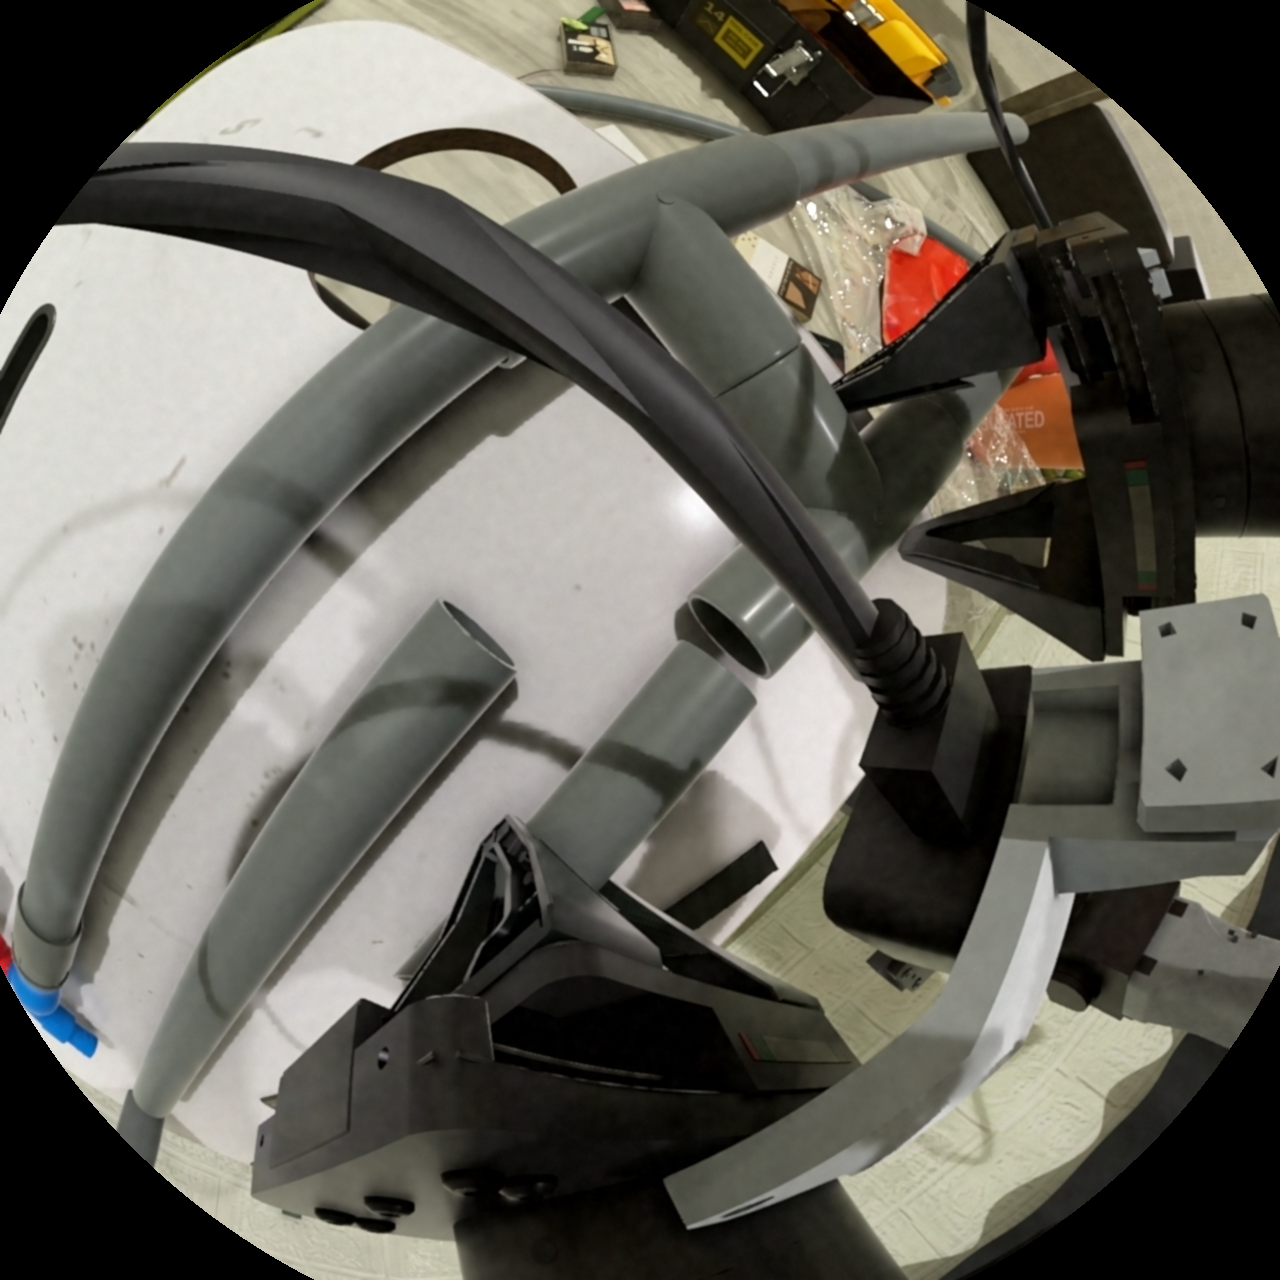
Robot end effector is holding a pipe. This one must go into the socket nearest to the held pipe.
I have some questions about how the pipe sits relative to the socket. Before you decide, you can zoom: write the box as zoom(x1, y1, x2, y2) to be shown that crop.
zoom(480, 540, 920, 980)
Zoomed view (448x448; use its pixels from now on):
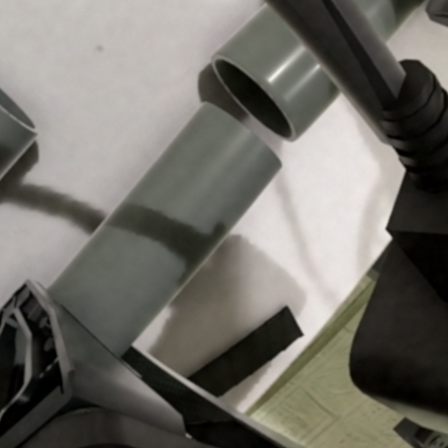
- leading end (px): (242, 134)
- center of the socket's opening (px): (253, 98)
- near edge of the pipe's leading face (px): (249, 129)
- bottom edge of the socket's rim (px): (289, 136)
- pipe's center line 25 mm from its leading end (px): (180, 210)
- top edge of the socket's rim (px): (216, 61)
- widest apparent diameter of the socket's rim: 105 px
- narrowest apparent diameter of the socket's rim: 26 px
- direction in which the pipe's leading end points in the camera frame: [0.64, -0.76, 0.10]
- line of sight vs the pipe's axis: 82°
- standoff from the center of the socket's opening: 9.1 mm
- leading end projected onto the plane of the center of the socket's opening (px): (267, 110)
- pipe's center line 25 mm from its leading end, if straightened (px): (171, 202)

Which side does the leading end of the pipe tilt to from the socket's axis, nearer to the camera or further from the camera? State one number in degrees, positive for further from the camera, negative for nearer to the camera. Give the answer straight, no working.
-2

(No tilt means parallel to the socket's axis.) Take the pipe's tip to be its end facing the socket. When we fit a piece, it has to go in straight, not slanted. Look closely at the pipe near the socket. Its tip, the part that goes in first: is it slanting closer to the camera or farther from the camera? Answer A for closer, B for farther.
A

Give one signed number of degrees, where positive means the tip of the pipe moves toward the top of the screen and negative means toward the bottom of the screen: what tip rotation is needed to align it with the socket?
-7

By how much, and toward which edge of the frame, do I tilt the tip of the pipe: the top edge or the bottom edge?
7° toward the bottom edge

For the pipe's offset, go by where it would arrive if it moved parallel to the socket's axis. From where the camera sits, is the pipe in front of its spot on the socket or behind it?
in front

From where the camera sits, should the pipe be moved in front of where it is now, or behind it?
behind

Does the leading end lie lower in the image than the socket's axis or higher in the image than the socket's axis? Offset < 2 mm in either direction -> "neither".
lower

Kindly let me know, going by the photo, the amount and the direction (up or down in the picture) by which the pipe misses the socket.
Down, 4.8 mm
